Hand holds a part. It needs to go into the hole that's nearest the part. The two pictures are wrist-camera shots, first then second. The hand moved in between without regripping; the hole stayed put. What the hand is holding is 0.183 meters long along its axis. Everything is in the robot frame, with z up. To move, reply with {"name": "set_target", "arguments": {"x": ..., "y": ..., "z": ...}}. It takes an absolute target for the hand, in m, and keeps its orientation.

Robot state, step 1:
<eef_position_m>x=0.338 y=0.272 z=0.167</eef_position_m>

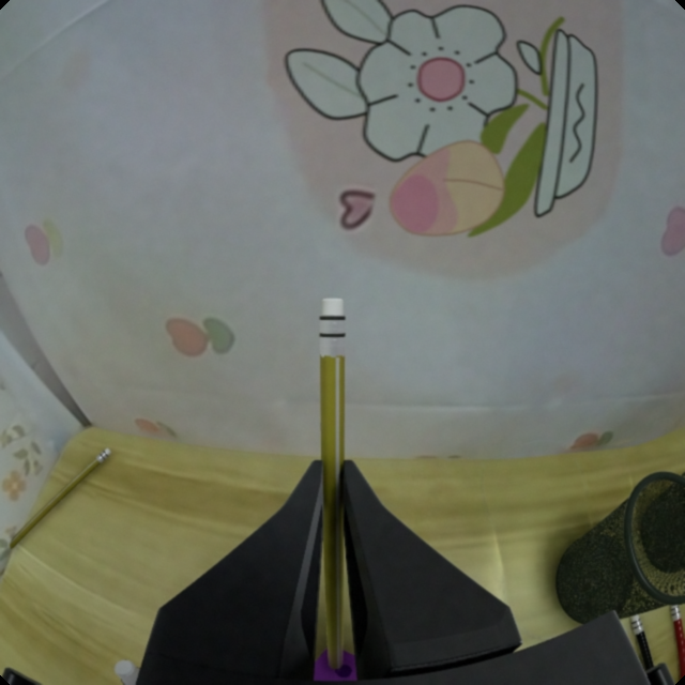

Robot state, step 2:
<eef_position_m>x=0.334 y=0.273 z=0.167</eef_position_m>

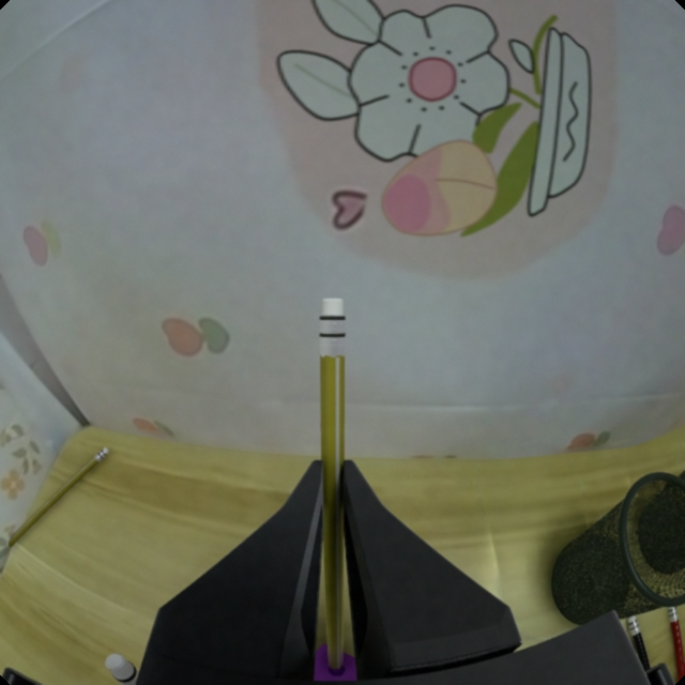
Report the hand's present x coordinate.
0.334

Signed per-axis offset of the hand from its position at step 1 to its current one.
x=-0.004 y=0.001 z=0.000
